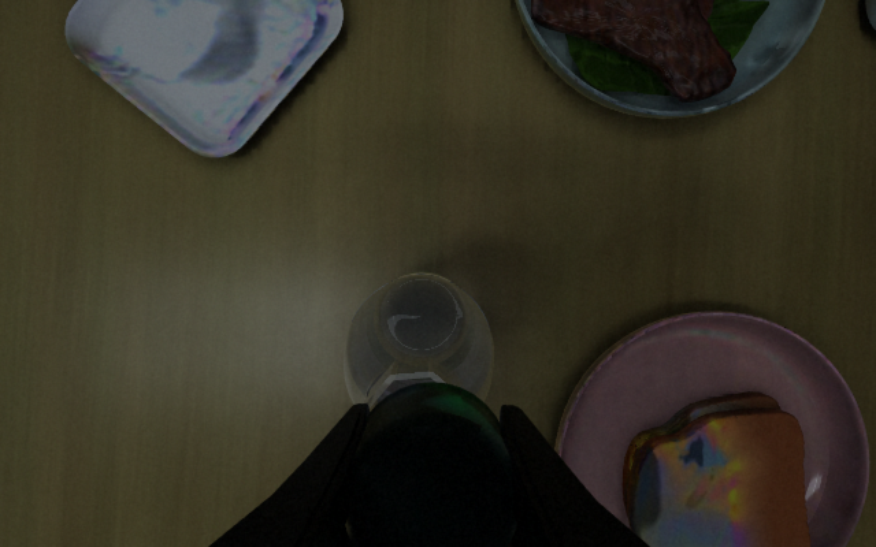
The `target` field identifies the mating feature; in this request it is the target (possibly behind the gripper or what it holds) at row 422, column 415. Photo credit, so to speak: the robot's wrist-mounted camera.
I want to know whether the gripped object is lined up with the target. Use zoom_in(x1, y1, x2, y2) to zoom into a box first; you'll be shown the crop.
zoom_in(270, 267, 550, 547)
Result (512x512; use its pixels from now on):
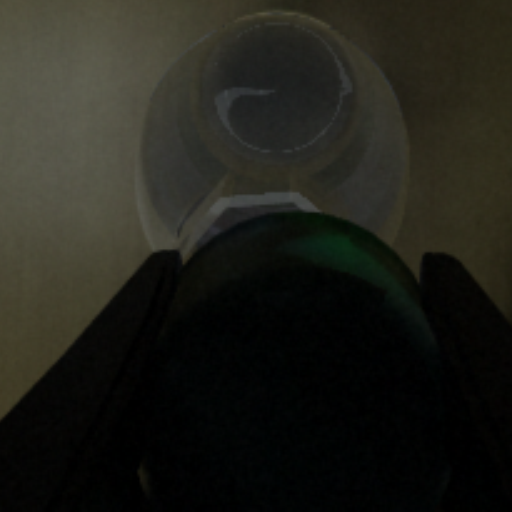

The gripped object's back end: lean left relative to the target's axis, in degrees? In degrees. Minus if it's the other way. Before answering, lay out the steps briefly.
Leading end at (294, 351)
10 mm back along its center line: (295, 393)
If it were straight, that would be at (296, 394)
The difference has a component of 0.8 px left
At about 9.92 px/mm, that's 0.8 / 9.92 = 0.1 mm
Its back end leans asin(0.1 / 10) = 1° that way, so its leading end points right
=> 1

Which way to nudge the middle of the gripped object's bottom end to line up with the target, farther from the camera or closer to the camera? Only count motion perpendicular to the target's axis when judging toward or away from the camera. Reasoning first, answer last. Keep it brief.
Leading end at (294, 351), target at (265, 285)
Gap along the axis ≈ 11.2 mm
Pushed straight on, it lands at (293, 312)
Its miss has a component of 27.6 px farther from the camera
Scale that way ≈ 7.85 px/mm
Offset = 27.6 / 7.85 = 3.5 mm
=> Closer

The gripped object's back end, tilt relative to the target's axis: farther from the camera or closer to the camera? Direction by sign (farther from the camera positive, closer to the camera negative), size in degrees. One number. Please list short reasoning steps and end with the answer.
Leading end at (294, 351)
10 mm back along its center line: (295, 393)
If it were straight, that would be at (296, 394)
The difference has a component of 0.9 px closer to the camera
At about 9.81 px/mm, that's 0.9 / 9.81 = 0.1 mm
Its back end leans asin(0.1 / 10) = 1° that way, so its leading end points farther from the camera
=> -1

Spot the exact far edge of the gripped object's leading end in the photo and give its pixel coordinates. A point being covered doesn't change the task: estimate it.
(293, 492)

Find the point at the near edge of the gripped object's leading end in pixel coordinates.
(296, 210)

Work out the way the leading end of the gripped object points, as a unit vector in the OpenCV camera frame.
[-0.02, -0.01, 1.00]
